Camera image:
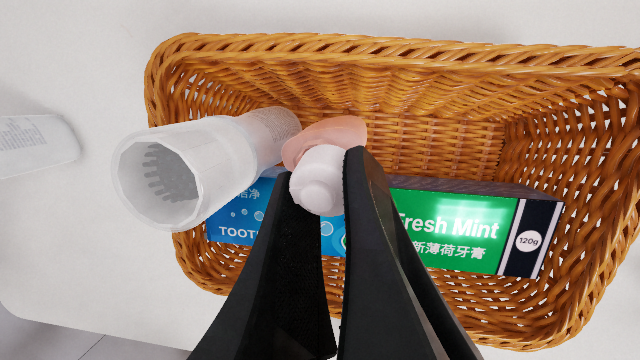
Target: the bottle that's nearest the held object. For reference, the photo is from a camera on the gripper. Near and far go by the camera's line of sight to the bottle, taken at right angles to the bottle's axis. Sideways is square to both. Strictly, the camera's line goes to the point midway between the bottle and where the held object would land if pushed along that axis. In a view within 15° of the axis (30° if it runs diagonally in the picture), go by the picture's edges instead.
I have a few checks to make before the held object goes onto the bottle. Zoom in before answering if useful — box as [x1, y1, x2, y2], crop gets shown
[250, 90, 390, 230]
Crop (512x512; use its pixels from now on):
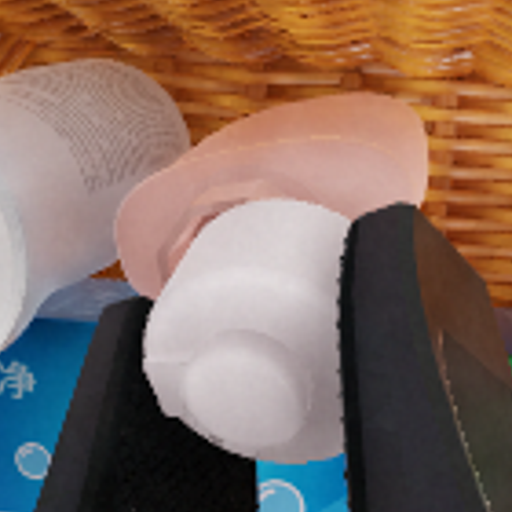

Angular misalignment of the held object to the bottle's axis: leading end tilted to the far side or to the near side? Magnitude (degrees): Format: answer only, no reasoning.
20° to the near side

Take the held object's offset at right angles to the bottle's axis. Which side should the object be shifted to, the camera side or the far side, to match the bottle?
The far side, 6.8 mm.

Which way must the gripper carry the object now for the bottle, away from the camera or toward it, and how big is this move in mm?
Away from the camera, 6.8 mm.
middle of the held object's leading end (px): [294, 294]
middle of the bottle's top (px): [231, 273]
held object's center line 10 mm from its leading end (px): [271, 350]
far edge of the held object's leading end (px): [248, 363]
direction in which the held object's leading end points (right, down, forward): [0.27, -0.60, 0.75]
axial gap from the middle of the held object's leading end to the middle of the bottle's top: 14.9 mm
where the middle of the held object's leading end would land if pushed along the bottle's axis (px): [309, 260]
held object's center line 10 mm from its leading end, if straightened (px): [282, 323]
